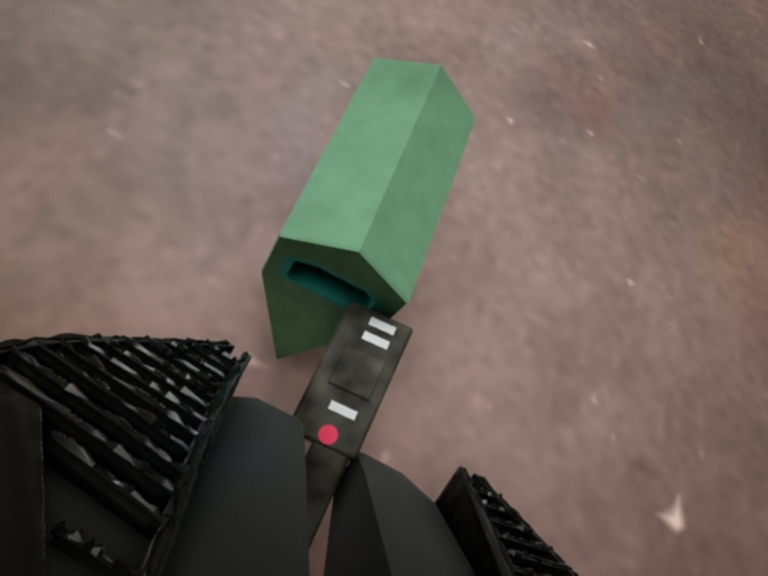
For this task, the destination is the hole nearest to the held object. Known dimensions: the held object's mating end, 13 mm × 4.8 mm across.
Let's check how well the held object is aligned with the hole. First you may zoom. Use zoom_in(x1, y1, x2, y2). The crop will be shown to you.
zoom_in(250, 240, 530, 520)
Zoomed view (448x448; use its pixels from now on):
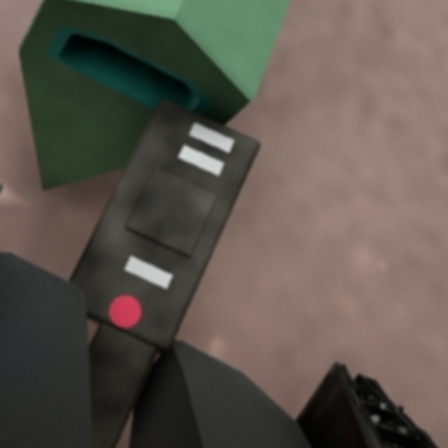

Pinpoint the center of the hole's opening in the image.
x=130, y=75

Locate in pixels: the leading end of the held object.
x=210, y=123

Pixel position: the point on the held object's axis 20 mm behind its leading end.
x=136, y=278

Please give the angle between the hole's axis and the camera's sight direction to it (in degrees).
60

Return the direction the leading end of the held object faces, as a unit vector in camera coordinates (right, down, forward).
[0.40, -0.83, 0.38]

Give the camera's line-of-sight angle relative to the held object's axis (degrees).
70

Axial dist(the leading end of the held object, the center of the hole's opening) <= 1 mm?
yes

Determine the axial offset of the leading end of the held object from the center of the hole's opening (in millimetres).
1

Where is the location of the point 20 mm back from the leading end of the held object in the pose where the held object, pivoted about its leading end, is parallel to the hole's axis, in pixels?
x=150, y=276

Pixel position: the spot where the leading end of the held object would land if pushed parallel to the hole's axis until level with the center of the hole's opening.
x=211, y=118

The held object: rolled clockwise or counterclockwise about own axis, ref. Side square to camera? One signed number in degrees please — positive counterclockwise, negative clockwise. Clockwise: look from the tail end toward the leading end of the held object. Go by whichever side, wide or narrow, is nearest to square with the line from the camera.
+3

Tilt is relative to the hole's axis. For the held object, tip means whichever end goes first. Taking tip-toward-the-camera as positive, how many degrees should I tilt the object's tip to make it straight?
-9 degrees

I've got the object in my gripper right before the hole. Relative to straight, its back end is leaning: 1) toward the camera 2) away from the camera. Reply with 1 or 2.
2

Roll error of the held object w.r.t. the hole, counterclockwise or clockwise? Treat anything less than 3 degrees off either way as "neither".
counterclockwise

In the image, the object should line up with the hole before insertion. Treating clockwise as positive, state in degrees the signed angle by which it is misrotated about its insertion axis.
-14°

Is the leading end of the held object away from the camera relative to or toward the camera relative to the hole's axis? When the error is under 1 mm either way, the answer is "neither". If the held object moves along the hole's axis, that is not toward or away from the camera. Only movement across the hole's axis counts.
away

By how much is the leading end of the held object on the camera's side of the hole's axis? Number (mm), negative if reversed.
-2

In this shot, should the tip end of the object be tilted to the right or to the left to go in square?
It should be tilted to the left.

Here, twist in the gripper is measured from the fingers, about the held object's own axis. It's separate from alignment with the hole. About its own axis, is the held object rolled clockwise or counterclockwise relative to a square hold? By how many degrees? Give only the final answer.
15 degrees counterclockwise
